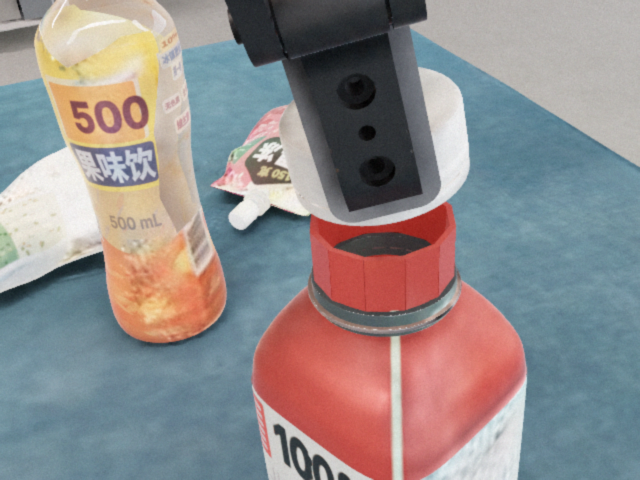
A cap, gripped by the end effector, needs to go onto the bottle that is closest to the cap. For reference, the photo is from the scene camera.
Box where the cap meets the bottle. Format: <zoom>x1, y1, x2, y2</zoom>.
<zoom>280, 60, 530, 310</zoom>
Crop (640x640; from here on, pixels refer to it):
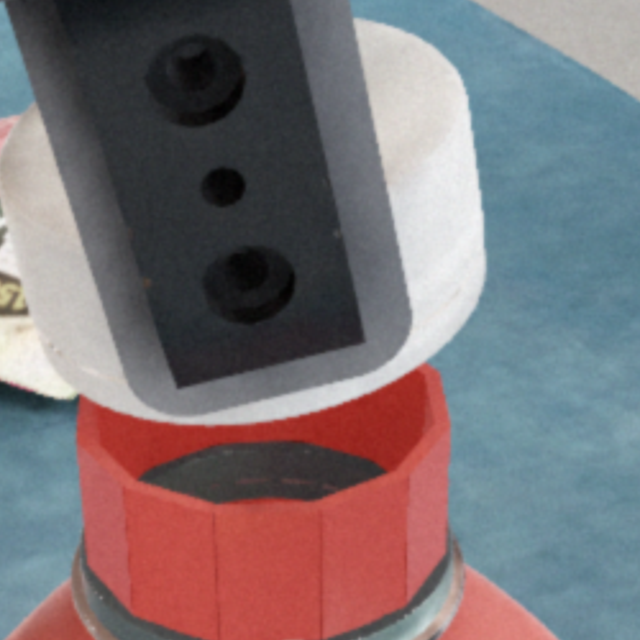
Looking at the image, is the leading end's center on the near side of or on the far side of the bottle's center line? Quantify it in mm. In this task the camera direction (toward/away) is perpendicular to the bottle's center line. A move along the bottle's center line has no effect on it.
1.6 mm to the far side
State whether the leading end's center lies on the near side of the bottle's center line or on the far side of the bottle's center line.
Far side
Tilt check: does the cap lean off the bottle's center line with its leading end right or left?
Right
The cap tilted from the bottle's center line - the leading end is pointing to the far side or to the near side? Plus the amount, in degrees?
4° to the far side
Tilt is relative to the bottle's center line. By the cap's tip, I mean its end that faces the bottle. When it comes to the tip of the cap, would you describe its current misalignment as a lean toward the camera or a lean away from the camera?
Away
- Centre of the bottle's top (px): [259, 406]
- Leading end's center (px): [257, 290]
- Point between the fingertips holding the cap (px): [229, 162]
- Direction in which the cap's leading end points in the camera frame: [0.20, 0.78, 0.60]
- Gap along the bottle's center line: 11.3 mm
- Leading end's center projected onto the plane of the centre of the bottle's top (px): [260, 396]
